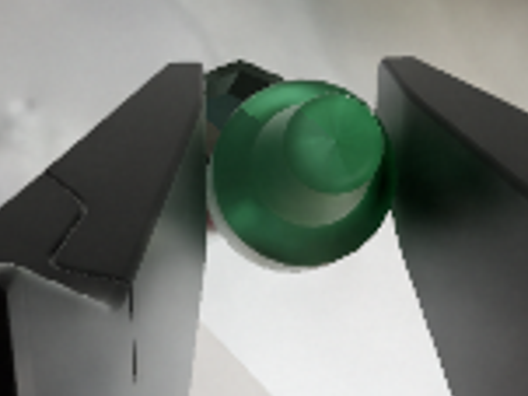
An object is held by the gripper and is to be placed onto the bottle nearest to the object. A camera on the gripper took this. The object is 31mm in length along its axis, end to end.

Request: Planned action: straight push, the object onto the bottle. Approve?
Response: No. Swing the object's top 9° to the right and 3° toward the top of the picture, pivoting on its leading end. Shift the object 0.5 cm to the left and 0.9 cm toward the top of the picture. Then push it straight on.
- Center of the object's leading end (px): (290, 183)
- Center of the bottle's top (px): (241, 119)
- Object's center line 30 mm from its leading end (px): (317, 137)
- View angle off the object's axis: 9°
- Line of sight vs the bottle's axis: 18°
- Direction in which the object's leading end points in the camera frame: [-0.02, 0.37, 0.93]
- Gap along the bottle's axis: 0.5 cm
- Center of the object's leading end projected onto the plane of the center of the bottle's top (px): (281, 191)
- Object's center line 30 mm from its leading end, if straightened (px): (368, 122)
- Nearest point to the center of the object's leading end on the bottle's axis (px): (249, 109)
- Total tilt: 9°
